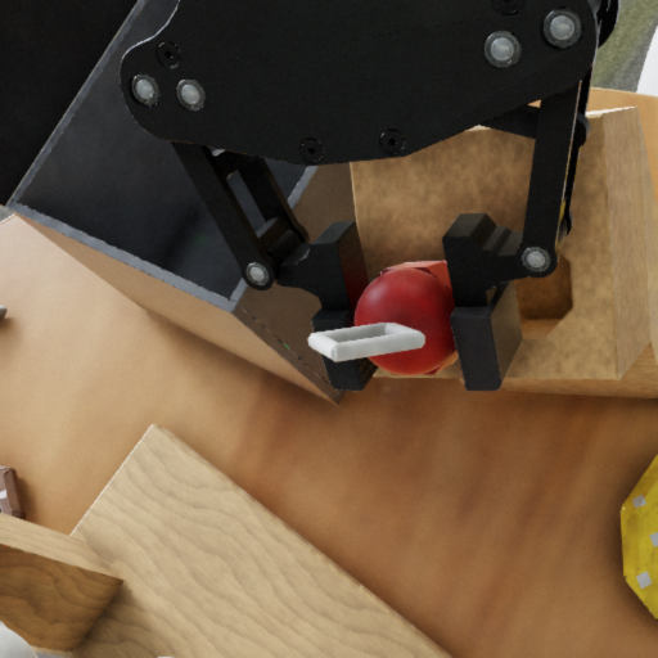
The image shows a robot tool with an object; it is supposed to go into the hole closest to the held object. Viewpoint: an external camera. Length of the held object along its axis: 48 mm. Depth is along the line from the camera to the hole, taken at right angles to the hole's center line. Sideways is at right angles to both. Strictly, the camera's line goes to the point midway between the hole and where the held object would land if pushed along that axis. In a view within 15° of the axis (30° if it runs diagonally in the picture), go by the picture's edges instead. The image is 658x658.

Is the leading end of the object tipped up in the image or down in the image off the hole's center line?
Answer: Down

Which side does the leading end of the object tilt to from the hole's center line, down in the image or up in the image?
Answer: Down

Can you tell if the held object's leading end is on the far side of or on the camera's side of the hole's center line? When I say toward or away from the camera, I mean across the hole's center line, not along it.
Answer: Far side

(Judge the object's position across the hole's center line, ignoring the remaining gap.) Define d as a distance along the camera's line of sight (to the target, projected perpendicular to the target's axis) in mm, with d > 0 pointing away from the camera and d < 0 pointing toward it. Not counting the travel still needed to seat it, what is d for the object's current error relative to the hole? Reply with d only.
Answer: 17.1

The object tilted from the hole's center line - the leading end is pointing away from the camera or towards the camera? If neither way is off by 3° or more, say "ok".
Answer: Away

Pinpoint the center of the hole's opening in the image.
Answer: (517, 286)

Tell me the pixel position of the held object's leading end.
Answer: (430, 312)

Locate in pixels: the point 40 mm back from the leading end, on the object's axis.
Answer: (354, 345)

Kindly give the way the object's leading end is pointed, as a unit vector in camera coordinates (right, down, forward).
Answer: [0.43, -0.16, 0.89]

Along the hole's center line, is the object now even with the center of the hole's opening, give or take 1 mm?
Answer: No

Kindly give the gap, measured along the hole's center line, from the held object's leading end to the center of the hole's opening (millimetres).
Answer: 7.5 mm

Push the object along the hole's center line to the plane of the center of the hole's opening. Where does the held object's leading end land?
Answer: (442, 305)

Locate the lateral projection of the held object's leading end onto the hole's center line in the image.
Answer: (506, 293)

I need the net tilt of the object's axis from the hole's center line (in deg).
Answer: 4.4°
